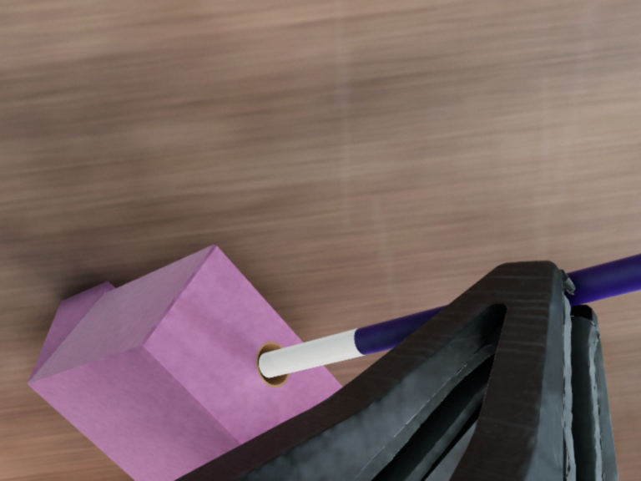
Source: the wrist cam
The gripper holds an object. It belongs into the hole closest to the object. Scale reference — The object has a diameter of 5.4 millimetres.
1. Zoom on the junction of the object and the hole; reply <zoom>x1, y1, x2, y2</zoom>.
<zoom>200, 280, 390, 470</zoom>
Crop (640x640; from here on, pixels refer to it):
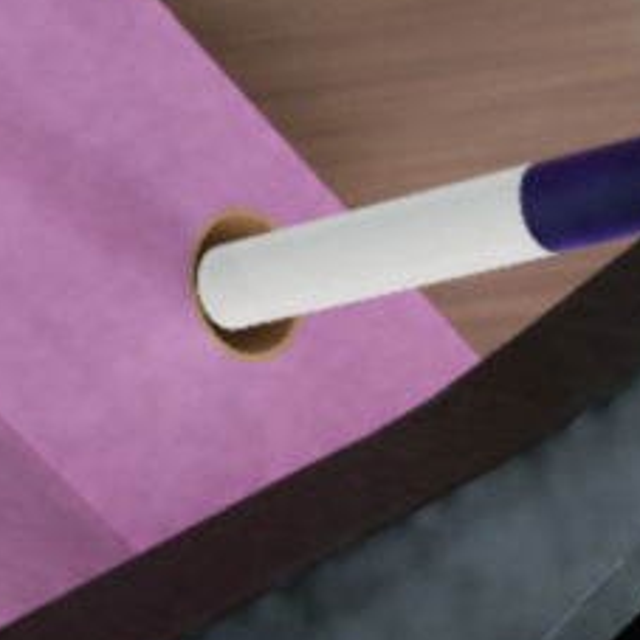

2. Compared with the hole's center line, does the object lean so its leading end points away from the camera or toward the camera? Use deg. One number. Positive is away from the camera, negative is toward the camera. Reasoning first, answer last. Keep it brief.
If it were straight, the object would be seen about 43° from end-on
It's seen about 47° from end-on
Its tail end leans 47 - 43 = 4° away from the camera, so its leading end points toward the camera
=> -4

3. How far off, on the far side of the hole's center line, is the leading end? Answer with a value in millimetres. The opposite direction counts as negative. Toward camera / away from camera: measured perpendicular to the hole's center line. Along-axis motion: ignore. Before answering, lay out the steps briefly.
Leading end at (227, 287), hole at (247, 284)
Gap along the axis ≈ 0.9 mm
Pushed straight in, it lands at (218, 289)
Its miss has a component of 29.4 px toward the camera
Scale that way ≈ 11.37 px/mm
Offset = 29.4 / 11.37 = 2.6 mm
=> -2.6
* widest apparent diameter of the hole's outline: 140 px
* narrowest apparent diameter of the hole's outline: 101 px
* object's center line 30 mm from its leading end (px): (603, 193)
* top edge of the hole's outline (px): (230, 216)
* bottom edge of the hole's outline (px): (263, 352)
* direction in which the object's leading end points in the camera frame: [-0.76, 0.28, 0.59]
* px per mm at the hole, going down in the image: 15.5
